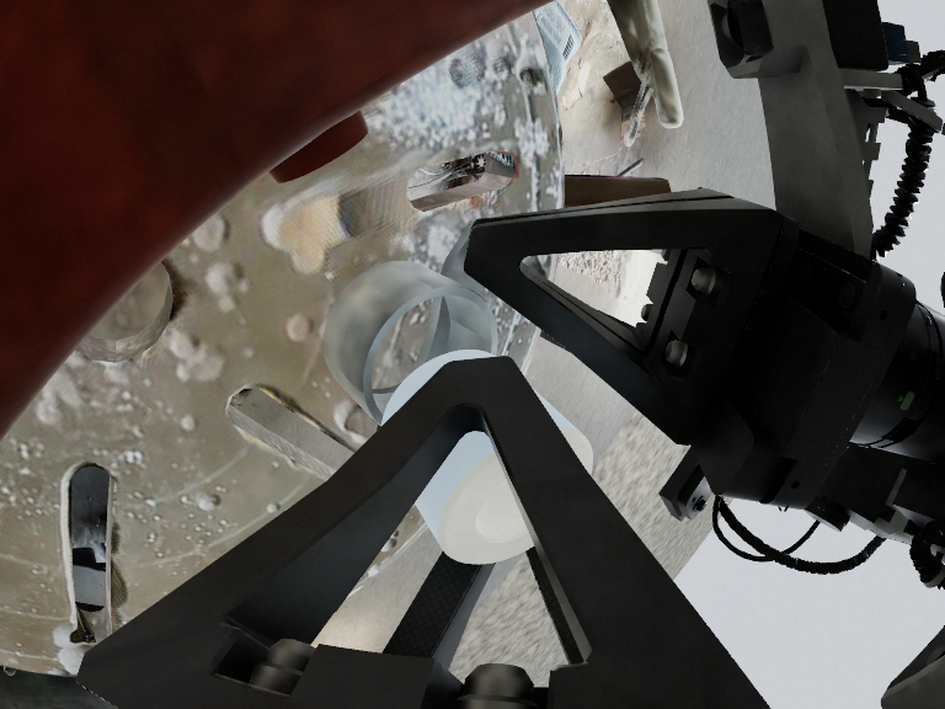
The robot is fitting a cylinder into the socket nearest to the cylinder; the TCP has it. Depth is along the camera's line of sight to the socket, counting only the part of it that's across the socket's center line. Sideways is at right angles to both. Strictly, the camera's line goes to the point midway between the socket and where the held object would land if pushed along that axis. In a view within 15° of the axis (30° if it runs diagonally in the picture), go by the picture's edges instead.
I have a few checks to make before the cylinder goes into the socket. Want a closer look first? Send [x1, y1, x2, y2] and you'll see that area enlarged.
[270, 190, 590, 510]
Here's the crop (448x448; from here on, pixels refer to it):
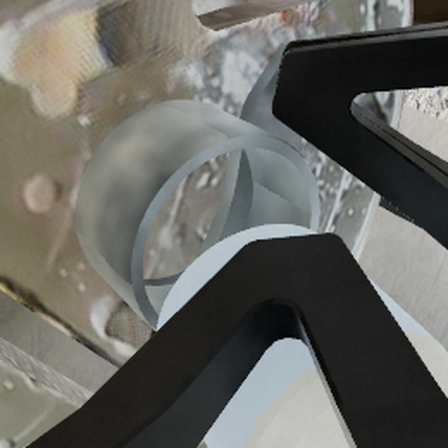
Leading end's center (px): (251, 312)
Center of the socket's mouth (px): (233, 245)
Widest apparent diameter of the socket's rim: 203 px
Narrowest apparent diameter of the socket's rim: 146 px
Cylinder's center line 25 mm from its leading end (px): (328, 408)
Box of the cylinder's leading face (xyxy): [153, 220, 340, 393]
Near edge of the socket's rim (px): (170, 193)
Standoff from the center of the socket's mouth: 9.6 mm
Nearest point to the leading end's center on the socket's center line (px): (266, 269)
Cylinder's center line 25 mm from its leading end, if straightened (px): (354, 394)
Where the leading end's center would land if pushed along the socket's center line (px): (220, 286)

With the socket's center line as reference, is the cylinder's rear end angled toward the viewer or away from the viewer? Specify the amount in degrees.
Toward, 6°

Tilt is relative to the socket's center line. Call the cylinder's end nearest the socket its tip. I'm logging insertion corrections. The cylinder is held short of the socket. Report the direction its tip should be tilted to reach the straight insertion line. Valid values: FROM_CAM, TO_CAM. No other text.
TO_CAM

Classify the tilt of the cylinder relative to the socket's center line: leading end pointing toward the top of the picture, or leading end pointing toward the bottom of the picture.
Up
